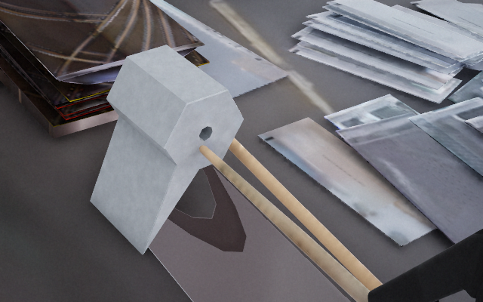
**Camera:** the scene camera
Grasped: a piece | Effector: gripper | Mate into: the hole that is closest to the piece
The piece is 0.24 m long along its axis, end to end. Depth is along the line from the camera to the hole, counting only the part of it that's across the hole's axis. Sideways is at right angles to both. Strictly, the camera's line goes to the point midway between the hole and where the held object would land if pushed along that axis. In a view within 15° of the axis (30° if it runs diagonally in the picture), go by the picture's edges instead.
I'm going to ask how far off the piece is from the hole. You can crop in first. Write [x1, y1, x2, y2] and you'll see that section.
[170, 100, 270, 200]
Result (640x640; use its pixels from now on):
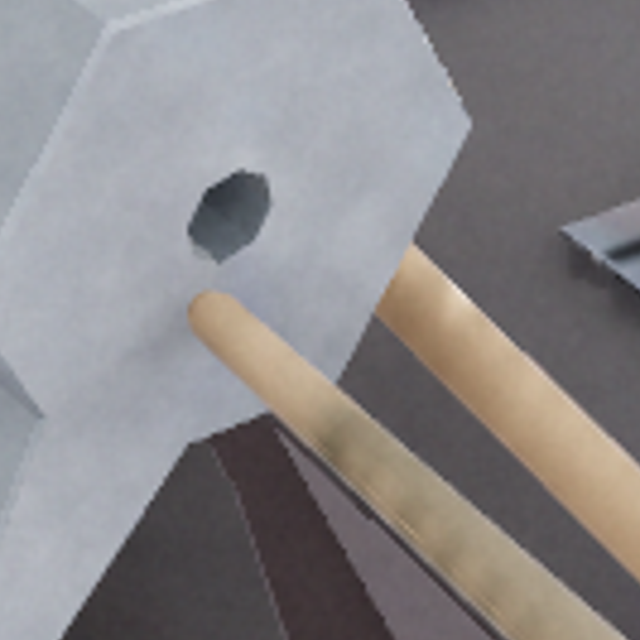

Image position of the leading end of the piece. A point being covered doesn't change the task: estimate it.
[201, 305]

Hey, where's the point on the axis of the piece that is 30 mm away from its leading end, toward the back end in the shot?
[497, 577]

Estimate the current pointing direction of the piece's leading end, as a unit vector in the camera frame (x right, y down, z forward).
[-0.58, -0.50, 0.64]

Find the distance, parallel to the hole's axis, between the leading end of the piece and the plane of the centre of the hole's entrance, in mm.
1.5 mm

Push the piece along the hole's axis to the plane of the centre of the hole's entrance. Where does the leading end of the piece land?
[187, 293]

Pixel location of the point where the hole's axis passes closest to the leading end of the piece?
[244, 228]

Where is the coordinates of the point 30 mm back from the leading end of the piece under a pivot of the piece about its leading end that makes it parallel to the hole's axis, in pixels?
[523, 570]

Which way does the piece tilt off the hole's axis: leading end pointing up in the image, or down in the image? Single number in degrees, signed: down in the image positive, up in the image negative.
-2

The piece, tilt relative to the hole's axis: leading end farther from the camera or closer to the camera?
farther

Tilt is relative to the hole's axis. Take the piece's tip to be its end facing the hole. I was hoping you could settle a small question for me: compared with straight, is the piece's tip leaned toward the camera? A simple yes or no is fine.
No
